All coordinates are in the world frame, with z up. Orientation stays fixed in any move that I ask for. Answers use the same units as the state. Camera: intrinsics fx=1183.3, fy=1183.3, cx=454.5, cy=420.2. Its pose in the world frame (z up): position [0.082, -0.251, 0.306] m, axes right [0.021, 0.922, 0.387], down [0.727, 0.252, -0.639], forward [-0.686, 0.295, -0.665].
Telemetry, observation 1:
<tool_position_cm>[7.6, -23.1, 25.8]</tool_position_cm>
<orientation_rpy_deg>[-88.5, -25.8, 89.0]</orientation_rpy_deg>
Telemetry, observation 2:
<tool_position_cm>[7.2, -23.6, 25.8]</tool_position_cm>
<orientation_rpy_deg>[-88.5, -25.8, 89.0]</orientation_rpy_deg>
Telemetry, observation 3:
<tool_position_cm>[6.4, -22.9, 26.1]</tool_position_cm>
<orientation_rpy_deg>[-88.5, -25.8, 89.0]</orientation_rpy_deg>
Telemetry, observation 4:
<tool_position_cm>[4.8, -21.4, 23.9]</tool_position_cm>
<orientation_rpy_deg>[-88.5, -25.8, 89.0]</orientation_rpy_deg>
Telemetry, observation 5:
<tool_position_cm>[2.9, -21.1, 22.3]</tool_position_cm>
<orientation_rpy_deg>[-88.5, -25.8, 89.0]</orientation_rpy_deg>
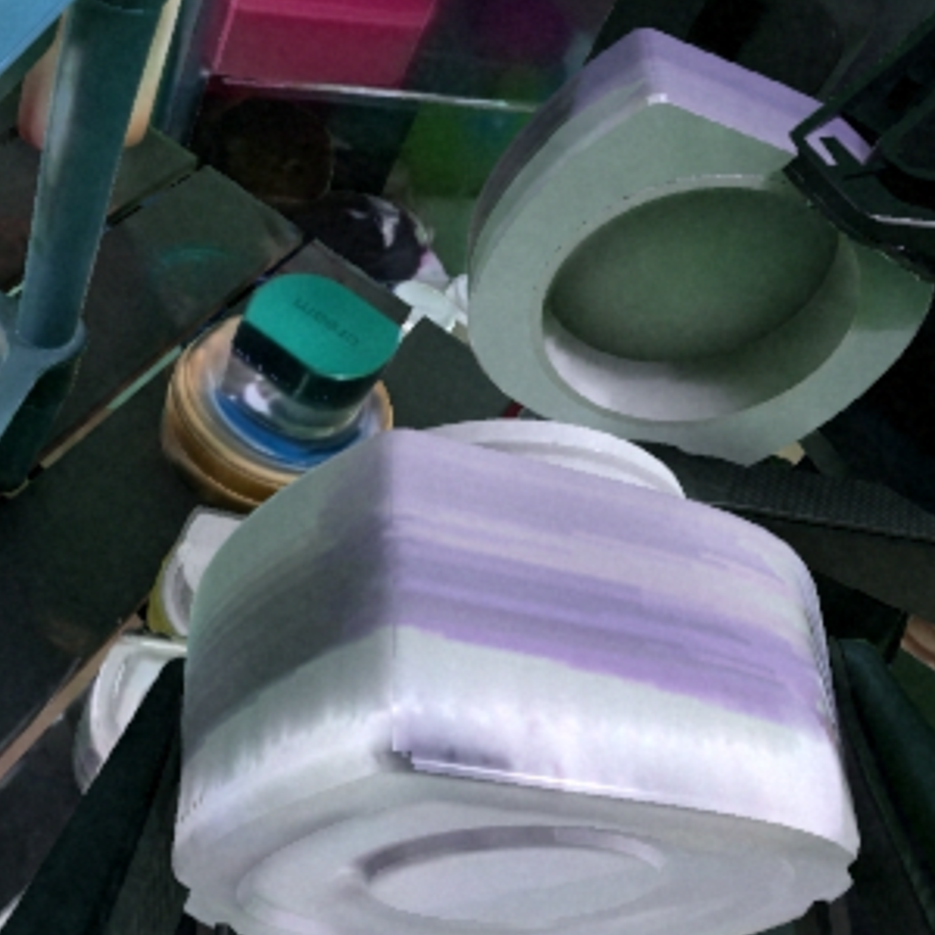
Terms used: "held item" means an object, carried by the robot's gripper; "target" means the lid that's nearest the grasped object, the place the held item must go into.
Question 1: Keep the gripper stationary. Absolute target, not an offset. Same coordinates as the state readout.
[2.9, -21.1, 22.3]
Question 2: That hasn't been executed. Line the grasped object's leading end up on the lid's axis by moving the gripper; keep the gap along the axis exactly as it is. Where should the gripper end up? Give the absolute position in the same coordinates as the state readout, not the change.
[2.9, -18.5, 22.7]
